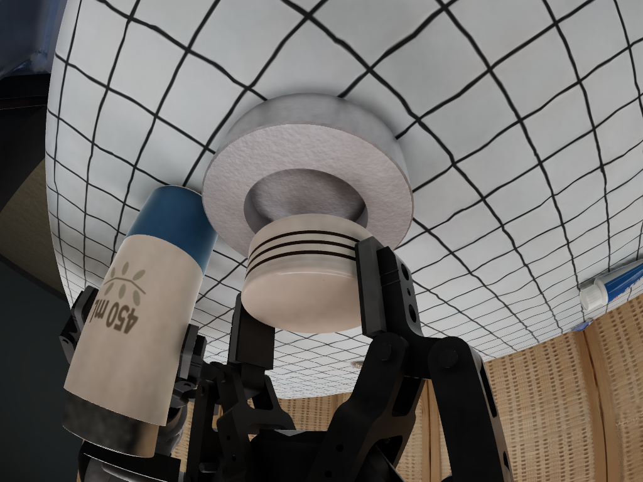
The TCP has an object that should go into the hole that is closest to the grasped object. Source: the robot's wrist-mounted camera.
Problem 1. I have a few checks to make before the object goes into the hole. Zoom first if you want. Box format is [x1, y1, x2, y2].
[180, 80, 480, 380]
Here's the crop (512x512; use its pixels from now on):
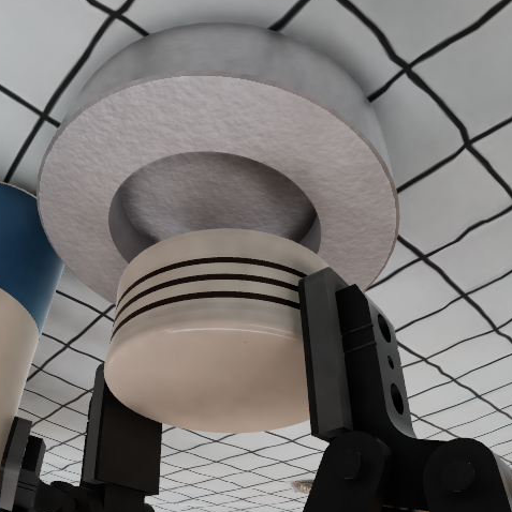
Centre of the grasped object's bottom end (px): [229, 305]
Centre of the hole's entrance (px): [213, 237]
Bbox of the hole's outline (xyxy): [108, 151, 321, 300]
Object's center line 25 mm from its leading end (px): [227, 385]
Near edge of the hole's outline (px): [221, 152]
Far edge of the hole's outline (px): [207, 299]
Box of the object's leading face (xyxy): [117, 228, 340, 359]
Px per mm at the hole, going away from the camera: 2.2
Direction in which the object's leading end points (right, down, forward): [0.00, -0.78, 0.62]
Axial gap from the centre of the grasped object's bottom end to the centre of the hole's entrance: 25.2 mm
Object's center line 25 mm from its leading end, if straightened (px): [221, 384]
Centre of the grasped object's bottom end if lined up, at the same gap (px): [204, 302]
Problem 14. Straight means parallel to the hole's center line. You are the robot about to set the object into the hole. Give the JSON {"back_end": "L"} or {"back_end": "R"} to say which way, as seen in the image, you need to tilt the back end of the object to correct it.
{"back_end": "L"}
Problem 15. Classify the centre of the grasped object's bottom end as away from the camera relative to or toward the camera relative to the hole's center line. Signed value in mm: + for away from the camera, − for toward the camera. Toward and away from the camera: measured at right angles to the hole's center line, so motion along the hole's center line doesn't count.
0.1
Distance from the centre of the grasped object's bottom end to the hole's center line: 7.2 mm
